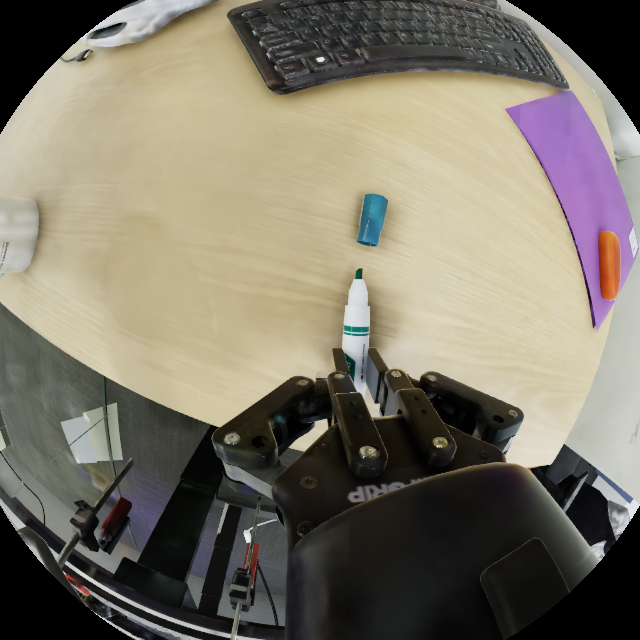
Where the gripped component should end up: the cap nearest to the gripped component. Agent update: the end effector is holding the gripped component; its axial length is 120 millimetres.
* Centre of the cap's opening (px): (367,243)
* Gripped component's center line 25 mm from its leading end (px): (358,306)
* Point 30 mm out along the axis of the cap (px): (358,288)
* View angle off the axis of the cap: 79°
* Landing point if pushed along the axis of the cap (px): (364,242)
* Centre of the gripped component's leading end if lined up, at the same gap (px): (362,268)

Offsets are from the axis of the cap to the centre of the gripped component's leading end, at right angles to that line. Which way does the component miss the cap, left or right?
left

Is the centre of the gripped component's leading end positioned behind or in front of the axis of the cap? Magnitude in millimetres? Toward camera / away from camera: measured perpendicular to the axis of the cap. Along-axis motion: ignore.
Can't tell exactly from this view: probably between 12.0 mm in front and 4.0 mm behind. I'd look again from closer, or from another side.

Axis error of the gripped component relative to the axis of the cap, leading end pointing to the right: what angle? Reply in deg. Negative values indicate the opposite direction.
-10

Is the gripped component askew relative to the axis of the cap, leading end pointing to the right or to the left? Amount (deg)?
Left, 10°
